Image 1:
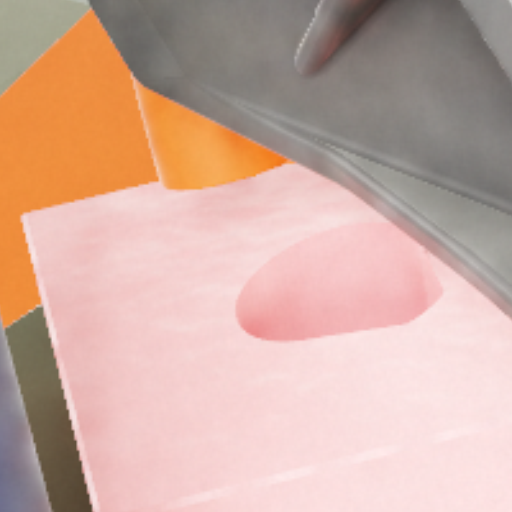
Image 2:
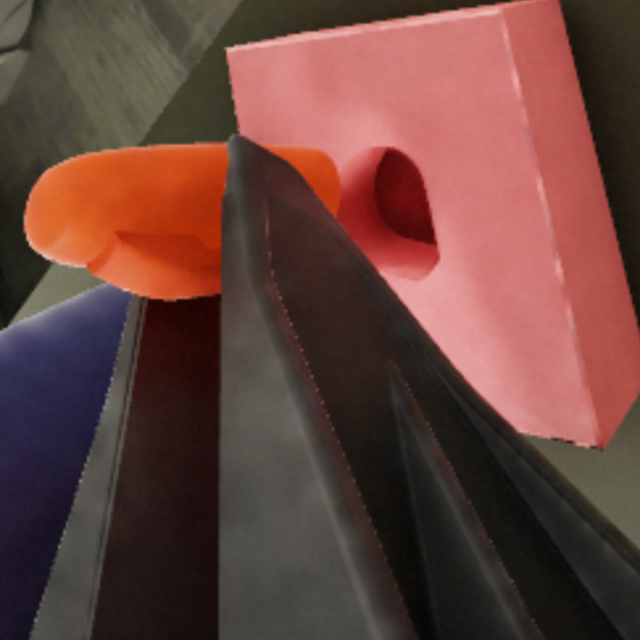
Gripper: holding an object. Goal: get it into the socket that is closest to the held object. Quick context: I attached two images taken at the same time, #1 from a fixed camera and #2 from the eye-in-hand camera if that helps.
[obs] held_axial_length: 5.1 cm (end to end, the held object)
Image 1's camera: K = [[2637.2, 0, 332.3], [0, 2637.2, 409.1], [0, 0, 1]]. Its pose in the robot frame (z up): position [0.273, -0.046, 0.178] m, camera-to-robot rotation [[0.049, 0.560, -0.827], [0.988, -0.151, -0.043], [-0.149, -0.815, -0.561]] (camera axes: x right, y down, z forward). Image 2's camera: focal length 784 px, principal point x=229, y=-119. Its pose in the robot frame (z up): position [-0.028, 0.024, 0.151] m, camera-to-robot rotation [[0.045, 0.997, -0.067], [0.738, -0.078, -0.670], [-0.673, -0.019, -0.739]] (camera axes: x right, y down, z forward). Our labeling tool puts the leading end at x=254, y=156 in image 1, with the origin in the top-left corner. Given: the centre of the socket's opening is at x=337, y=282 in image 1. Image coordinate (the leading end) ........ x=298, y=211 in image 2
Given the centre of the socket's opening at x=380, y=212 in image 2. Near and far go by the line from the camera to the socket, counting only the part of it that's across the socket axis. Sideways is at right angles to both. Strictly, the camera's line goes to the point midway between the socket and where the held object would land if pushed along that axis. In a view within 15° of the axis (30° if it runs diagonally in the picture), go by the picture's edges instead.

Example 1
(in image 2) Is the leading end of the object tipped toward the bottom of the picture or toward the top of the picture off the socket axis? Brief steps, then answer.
Leading end at x=298, y=211
50 mm back along its center line: x=51, y=214
If it were straight, that would be at x=58, y=326
The difference has a component of 104.0 px toward the top of the picture
At about 8.22 px/mm, that's 104.0 / 8.22 = 12.7 mm
Its rear end leans asin(12.7 / 50) = 15° that way, so its leading end points toward the bottom of the picture
So: Down
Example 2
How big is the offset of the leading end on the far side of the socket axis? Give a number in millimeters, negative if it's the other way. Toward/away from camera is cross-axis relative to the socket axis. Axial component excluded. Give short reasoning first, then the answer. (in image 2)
Image 2: leading end at x=298, y=211, socket at x=380, y=212
Image 1: leading end at x=254, y=156, socket at x=337, y=282
Let g be the gap along the axis, d the offset away from image 2's camera, and s the offset downward in image 2
s ≈ -6.2 mm
In image 2 it looks 12.3 mm out along the axis: 0.61 g + 0.79 d + 0.03 s = 12.3
In image 1 it looks 15.0 mm out along the axis: 0.85 g - 0.25 d - 0.46 s = 15.0
Solving: g = 15.4 mm, d = 3.9 mm
So: 3.9
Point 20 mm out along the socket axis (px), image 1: x=309, y=124
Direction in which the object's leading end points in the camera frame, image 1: [0.22, 0.92, 0.33]
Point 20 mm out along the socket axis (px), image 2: x=315, y=247
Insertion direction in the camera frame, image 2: [0.67, 0.02, 0.74]
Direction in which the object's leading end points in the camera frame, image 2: [0.71, 0.27, 0.65]
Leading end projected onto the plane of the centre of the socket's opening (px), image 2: x=348, y=187
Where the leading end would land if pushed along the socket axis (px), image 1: x=277, y=276
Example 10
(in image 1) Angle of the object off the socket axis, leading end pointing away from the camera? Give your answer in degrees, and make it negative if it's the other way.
-15
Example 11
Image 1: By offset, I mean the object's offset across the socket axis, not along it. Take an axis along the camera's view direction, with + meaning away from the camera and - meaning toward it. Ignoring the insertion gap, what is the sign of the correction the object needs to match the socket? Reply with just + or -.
-
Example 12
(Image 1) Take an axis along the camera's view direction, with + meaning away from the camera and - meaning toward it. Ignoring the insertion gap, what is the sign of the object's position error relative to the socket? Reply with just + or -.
+
